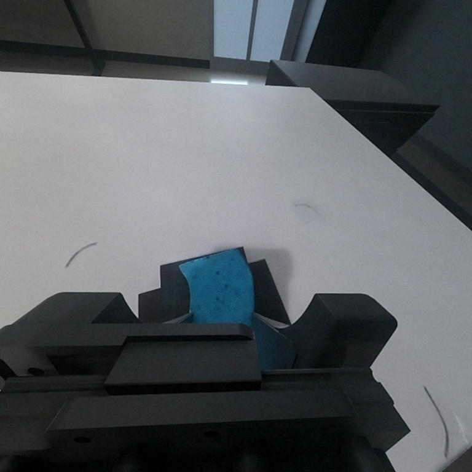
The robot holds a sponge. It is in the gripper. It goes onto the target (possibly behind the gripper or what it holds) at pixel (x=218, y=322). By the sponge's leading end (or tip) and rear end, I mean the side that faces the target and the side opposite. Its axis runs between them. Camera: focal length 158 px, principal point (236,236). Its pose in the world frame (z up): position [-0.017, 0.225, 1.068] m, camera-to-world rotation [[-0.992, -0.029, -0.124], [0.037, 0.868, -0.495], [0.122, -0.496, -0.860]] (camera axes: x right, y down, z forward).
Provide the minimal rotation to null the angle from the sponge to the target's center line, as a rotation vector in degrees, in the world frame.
[-1, -1, 0]

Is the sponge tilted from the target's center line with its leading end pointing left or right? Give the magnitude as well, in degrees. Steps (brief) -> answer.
Leading end at (221,310)
10 mm back along its center line: (221,309)
If it were straight, that would be at (222,309)
The difference has a component of 0.2 px left
At about 1.02 px/mm, that's 0.2 / 1.02 = 0.2 mm
Its rear end leans asin(0.2 / 10) = 1° that way, so its leading end points right
Answer: Right, 1 degree

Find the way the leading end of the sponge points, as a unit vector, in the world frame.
[-0.02, 0.02, -1.00]

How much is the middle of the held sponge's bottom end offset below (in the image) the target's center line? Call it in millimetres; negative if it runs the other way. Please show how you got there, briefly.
Leading end at (221,310), target at (218,322)
Gap along the axis ≈ 8.3 mm
Pushed straight on, it lands at (221,311)
Its miss has a component of 10.9 px up in the image
Scale that way ≈ 1.06 px/mm
Offset = 10.9 / 1.06 = 10.3 mm
Answer: -10.3

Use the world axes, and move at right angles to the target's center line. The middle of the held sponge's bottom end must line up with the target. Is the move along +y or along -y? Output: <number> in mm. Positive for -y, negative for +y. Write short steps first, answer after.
Move right ≈ -2.6 mm, along [-1.00, 0.04, 0.00]
Move down in the image ≈ 10.3 mm, along [0.04, 1.00, 0.00]
y: -2.6 × 0.04 + 10.3 × 1.0 = 10.2 mm
Answer: -10.2

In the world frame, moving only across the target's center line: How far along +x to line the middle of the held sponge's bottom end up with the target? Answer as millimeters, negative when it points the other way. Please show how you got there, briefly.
Move right ≈ -2.6 mm, along [-1.00, 0.04, 0.00]
Move down in the image ≈ 10.3 mm, along [0.04, 1.00, 0.00]
x: -2.6 × -1.0 + 10.3 × 0.04 = 3.0 mm
Answer: 3.0

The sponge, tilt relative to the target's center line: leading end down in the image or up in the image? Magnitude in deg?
Down, 1 degree
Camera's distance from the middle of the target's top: 18.8 cm
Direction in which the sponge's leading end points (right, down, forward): [-0.10, 0.51, 0.85]
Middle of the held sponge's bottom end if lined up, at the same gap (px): (218,321)
